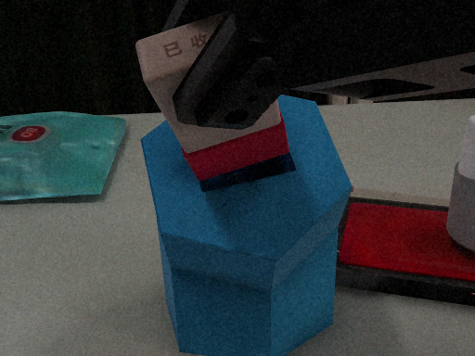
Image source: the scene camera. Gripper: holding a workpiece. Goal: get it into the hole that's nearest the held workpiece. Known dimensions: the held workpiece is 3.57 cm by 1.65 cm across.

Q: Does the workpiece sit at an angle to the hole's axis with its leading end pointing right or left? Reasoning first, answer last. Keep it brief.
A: Leading end at [238, 148]
50 mm back along its center line: [210, 72]
If it were straight, that would be at [238, 54]
The difference has a component of 27.6 px left
At about 3.42 px/mm, that's 27.6 / 3.42 = 8.1 mm
Its tail end leans asin(8.1 / 50) = 9° that way, so its leading end points right
Answer: right

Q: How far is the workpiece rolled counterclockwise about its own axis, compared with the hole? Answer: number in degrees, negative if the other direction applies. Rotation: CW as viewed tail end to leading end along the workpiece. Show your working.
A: Across its leading end, its midline runs from [193, 163] to [283, 134]
Matched to the hole, that would run from [193, 163] to [283, 133]
So it's rolled about 0°
Answer: 0

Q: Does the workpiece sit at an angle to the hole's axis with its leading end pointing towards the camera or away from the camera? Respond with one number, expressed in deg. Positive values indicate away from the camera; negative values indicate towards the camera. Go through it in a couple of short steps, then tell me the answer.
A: If it were straight, the workpiece would be seen about 34° from end-on
It's seen about 28° from end-on
Its tail end leans 34 - 28 = 6° towards the camera, so its leading end points away from the camera
Answer: 6

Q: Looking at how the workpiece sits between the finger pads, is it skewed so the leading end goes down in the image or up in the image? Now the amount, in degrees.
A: 0°

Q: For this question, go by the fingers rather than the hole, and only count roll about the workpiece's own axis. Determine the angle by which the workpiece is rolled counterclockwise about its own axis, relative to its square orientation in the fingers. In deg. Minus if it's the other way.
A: 1

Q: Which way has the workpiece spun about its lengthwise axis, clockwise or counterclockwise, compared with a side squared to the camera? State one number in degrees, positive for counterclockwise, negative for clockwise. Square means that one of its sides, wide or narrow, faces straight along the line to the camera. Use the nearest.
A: -3

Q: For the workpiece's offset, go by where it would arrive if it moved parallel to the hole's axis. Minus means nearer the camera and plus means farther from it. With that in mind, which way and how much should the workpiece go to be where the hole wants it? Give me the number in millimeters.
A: -1.6 mm

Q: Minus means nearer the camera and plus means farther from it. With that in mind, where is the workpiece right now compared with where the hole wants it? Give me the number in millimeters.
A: +1.6 mm

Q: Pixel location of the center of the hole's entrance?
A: [243, 161]

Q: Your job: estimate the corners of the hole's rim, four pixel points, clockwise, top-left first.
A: [191, 153], [282, 133], [296, 170], [201, 192]

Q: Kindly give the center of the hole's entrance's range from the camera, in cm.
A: 20.3 cm

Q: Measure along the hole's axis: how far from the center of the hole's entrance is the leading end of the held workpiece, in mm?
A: 6.9 mm

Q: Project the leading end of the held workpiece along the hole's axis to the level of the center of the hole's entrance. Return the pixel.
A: [238, 158]

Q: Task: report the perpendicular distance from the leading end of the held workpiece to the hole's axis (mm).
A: 2.6 mm
